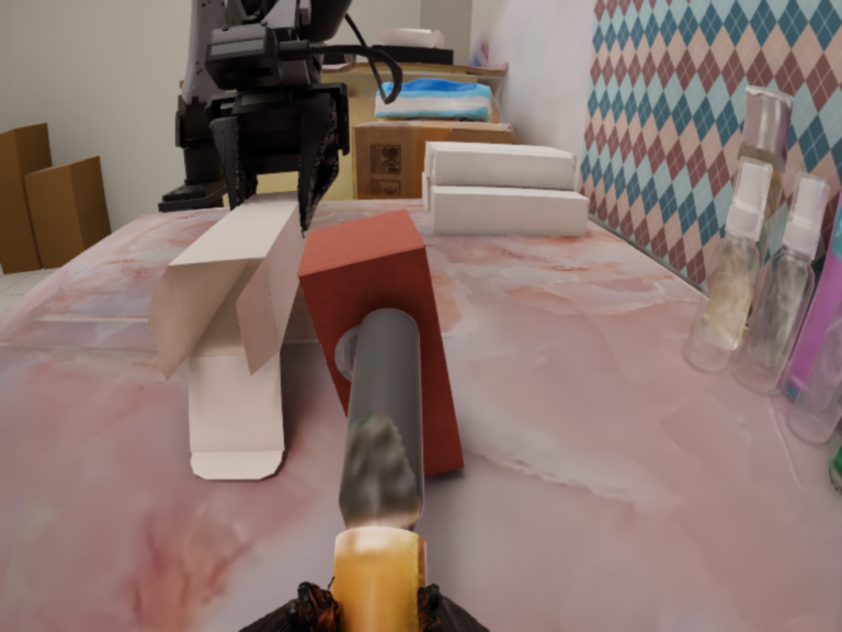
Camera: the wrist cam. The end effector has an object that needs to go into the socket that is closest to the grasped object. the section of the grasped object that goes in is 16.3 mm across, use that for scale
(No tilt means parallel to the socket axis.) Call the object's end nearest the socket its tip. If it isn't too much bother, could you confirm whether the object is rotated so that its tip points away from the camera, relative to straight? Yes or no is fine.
No
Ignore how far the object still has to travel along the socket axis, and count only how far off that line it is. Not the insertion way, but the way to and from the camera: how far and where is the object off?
8.9 mm too close to the camera
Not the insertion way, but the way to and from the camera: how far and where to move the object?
8.9 mm farther from the camera
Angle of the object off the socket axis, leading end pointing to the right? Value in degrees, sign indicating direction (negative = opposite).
8.4
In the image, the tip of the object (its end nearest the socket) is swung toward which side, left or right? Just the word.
right
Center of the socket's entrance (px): (373,356)
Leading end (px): (388,330)
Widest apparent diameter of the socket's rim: 62 px
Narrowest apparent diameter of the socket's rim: 52 px
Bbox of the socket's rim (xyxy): [342, 328, 404, 381]
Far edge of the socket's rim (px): (377,381)
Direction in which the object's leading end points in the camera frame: [-0.02, -0.63, 0.78]
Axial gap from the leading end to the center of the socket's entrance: 2.5 mm
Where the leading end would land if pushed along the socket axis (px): (388,326)
